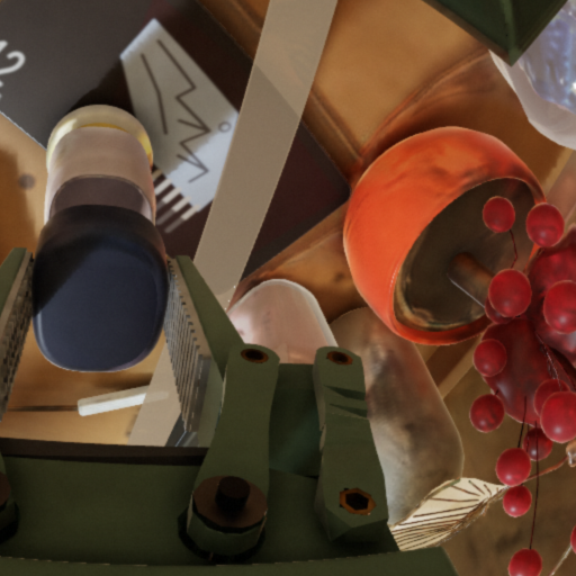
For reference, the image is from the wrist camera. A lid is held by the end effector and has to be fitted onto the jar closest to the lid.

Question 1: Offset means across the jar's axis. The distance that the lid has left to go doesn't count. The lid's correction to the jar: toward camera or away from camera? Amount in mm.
Toward camera, 4 mm.
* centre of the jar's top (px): [100, 239]
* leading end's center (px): [99, 280]
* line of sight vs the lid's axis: 38°
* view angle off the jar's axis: 33°
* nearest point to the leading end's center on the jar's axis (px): [100, 270]
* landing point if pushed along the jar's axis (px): [99, 248]
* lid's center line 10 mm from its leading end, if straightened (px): [99, 298]
